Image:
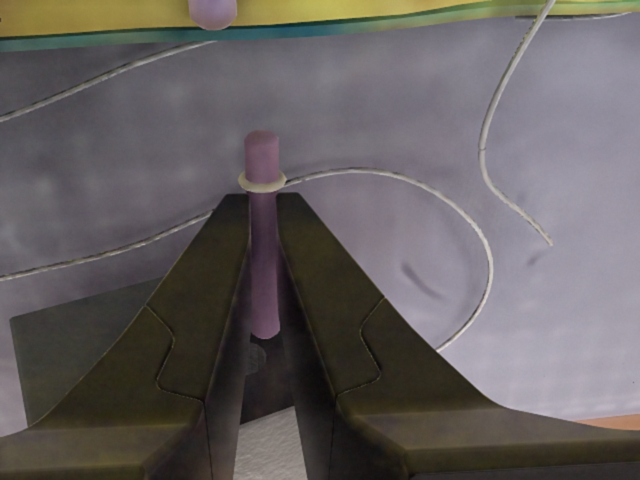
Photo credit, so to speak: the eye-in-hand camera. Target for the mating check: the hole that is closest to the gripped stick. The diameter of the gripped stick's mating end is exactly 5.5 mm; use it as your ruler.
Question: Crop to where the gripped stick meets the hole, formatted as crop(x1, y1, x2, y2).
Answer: crop(110, 190, 370, 450)
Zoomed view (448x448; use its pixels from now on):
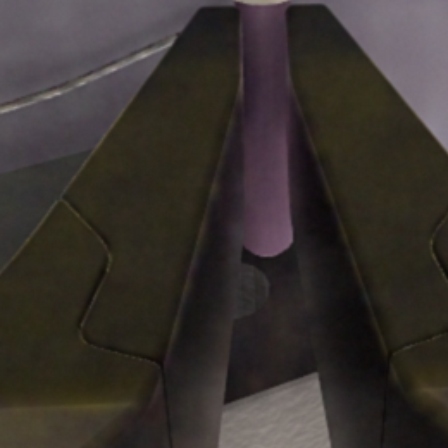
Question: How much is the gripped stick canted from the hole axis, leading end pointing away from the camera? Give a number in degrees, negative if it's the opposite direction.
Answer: -7
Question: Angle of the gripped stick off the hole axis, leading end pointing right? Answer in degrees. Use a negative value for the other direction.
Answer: -1
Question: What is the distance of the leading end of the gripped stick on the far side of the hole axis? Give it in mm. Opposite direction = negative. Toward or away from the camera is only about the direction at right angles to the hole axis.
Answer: +2.2
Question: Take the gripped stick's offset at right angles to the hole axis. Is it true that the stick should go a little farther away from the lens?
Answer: No
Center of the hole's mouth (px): (231, 289)
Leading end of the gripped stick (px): (267, 245)
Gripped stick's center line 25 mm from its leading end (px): (263, 45)
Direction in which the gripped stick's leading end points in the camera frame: [-0.02, 0.86, 0.51]
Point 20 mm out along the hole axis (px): (221, 151)
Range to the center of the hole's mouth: 13.6 cm
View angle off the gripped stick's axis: 52°
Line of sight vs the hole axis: 43°
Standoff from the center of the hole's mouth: 4.4 mm
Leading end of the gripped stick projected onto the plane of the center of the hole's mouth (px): (268, 272)
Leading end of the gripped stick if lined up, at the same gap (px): (229, 261)
